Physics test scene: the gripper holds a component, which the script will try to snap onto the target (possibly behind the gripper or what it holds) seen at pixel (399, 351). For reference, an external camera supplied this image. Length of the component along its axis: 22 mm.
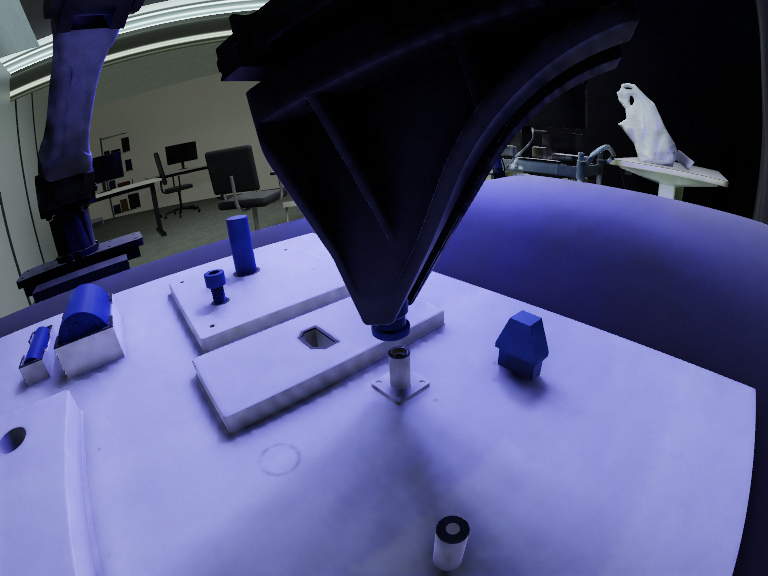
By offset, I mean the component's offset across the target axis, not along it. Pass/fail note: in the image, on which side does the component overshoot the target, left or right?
Left
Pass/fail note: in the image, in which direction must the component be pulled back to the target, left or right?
Right
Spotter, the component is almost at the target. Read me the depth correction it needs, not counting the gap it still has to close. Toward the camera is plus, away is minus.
+3.2 mm
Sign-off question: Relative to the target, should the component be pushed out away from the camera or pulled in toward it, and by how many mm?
In toward the camera, 3.2 mm
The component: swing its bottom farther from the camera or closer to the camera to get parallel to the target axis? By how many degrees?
1° closer
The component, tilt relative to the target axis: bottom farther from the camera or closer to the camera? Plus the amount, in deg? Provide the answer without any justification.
1° farther
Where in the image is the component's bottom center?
[391, 331]
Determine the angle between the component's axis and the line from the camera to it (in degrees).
59
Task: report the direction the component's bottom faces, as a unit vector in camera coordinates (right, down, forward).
[0.07, 0.91, 0.42]
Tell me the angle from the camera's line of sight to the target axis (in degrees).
56
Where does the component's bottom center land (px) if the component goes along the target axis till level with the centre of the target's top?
[391, 347]
